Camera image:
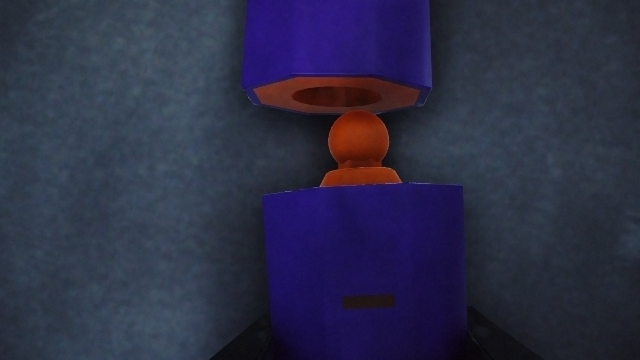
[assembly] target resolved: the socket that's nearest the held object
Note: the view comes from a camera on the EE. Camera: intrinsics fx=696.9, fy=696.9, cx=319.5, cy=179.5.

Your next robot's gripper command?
Swing the held object's tail end 4° to the left, pivoting on its leading end. Move the held object 4 mm to the left and 4 mm away from the viewer. Then push it straight in.
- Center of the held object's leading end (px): x=357, y=110
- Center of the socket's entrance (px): x=337, y=96
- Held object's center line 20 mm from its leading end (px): x=362, y=221
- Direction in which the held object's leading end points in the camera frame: [-0.05, -0.99, 0.10]
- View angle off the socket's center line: 78°
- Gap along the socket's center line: 3 mm
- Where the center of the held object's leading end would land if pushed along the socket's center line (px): x=357, y=92
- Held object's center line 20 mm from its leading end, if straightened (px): x=355, y=221
